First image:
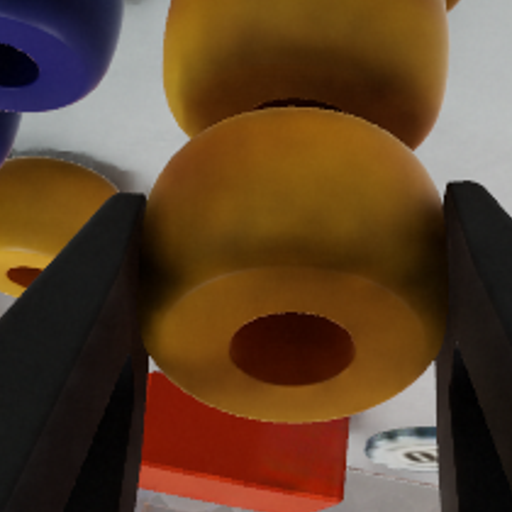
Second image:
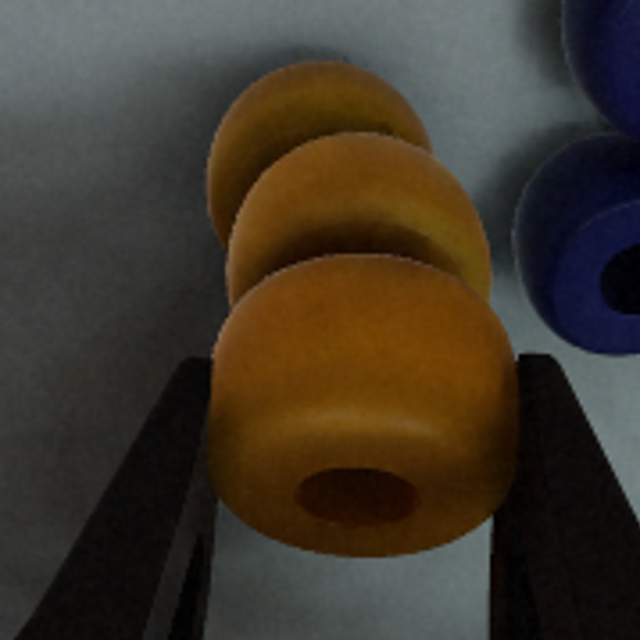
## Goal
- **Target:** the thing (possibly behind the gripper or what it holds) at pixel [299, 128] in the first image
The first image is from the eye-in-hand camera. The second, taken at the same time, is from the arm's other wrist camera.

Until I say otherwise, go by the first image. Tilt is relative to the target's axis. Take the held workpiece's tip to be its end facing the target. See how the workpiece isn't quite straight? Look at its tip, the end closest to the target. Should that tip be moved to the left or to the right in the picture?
Right
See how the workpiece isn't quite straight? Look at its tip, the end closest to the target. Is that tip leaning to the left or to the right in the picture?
Left
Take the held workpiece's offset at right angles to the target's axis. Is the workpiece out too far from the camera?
Yes
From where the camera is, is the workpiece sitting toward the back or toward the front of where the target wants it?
back
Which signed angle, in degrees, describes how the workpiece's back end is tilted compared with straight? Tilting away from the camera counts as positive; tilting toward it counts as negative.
-17°
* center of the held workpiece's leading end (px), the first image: (295, 195)
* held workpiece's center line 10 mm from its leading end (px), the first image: (293, 275)
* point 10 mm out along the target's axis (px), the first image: (291, 220)
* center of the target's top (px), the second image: (362, 316)
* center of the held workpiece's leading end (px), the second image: (366, 333)
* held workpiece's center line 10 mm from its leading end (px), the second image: (361, 419)
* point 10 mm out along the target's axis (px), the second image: (367, 375)
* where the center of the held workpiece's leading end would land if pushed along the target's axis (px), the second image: (363, 298)
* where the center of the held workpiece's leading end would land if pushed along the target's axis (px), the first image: (300, 139)
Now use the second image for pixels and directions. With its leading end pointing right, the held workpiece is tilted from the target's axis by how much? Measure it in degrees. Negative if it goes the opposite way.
6
